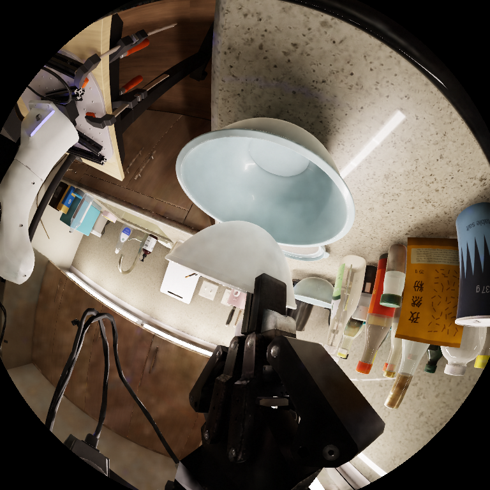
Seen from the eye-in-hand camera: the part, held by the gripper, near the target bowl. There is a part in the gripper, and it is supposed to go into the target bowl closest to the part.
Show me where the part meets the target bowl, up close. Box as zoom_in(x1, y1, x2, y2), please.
zoom_in(140, 120, 420, 400)
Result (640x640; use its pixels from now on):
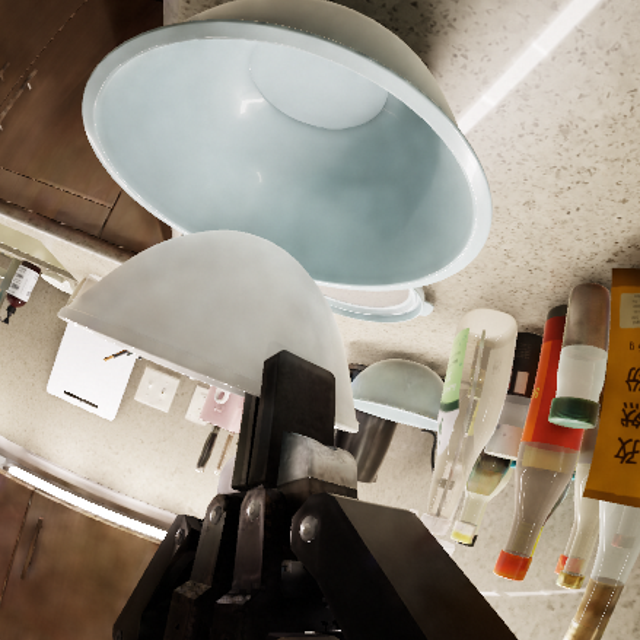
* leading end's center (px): [255, 248]
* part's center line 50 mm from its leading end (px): [214, 355]
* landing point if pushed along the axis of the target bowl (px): [271, 206]
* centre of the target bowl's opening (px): [273, 197]
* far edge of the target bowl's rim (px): [250, 257]
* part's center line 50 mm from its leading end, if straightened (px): [214, 355]
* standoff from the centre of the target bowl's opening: 22.2 mm
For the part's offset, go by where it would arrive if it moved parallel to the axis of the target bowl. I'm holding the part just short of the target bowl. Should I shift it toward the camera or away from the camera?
I should shift it toward the camera.
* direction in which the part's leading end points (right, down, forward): [0.35, -0.90, 0.26]
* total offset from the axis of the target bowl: 9.8 mm
